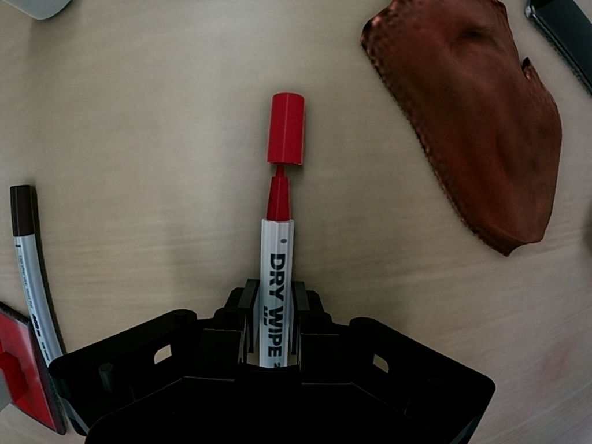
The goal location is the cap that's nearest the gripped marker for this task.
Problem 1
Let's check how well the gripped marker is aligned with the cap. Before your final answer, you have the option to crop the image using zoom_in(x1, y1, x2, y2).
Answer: zoom_in(230, 140, 330, 240)
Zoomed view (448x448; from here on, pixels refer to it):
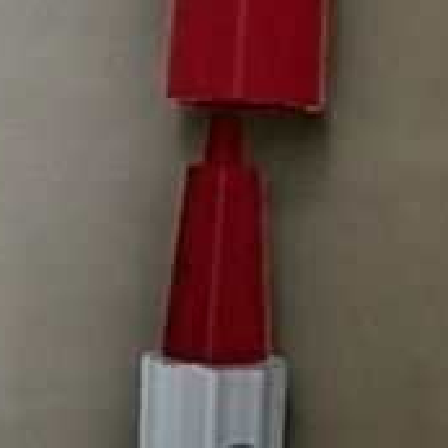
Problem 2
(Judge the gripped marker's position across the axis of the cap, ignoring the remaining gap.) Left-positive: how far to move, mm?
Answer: -1.7 mm
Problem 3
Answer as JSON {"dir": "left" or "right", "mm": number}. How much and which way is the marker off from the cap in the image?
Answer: {"dir": "left", "mm": 1.7}
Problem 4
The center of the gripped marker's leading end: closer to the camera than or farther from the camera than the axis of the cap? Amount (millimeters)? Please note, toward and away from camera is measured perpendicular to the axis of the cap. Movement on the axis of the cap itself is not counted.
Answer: Can't tell exactly from this view: probably between 3.0 mm closer and 20.0 mm farther. I'd look again from closer, or from another side.
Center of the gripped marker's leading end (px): (225, 117)
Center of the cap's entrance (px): (242, 105)
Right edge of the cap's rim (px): (311, 109)
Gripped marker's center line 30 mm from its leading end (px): (213, 397)
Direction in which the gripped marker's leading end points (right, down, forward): [0.05, -0.99, -0.14]
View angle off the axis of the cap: 87°
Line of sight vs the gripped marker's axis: 88°
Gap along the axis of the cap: 1.4 mm
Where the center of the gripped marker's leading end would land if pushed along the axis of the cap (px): (226, 105)
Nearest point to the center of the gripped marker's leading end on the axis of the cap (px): (242, 118)
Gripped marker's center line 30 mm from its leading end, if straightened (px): (210, 397)
